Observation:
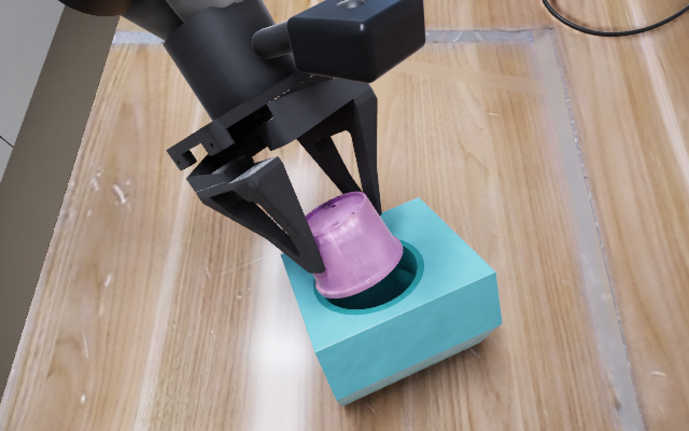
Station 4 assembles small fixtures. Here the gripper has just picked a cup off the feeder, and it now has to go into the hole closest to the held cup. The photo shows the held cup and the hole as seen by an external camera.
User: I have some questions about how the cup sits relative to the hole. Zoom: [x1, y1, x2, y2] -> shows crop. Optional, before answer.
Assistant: [250, 130, 460, 340]
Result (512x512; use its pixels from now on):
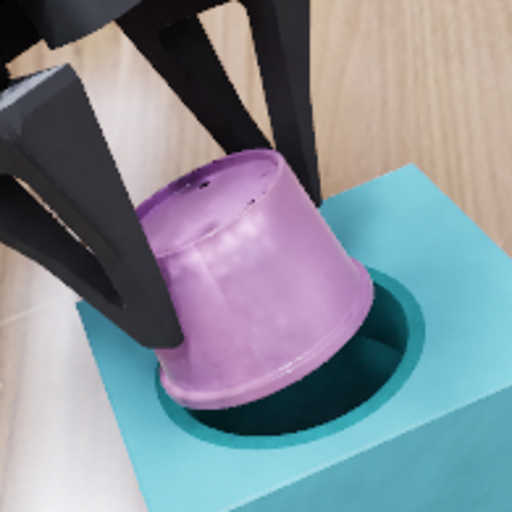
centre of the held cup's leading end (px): (267, 332)
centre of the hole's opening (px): (287, 346)
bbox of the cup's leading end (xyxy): [165, 263, 373, 410]
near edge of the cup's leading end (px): (280, 390)
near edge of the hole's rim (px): (314, 427)
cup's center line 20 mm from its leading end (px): (232, 270)
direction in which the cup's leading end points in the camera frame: [0.46, 0.82, 0.34]
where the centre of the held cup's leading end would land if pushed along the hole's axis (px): (277, 362)
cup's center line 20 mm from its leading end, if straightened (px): (248, 272)
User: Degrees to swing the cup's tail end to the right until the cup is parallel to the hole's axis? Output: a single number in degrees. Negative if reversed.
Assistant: +11
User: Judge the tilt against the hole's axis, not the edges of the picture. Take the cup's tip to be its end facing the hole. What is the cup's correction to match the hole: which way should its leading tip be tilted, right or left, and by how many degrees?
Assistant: Left, 11 degrees
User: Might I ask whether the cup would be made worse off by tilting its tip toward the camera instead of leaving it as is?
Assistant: Yes
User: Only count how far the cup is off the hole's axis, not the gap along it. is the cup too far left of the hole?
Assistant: yes
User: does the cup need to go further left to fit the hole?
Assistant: no
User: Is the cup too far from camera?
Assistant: No
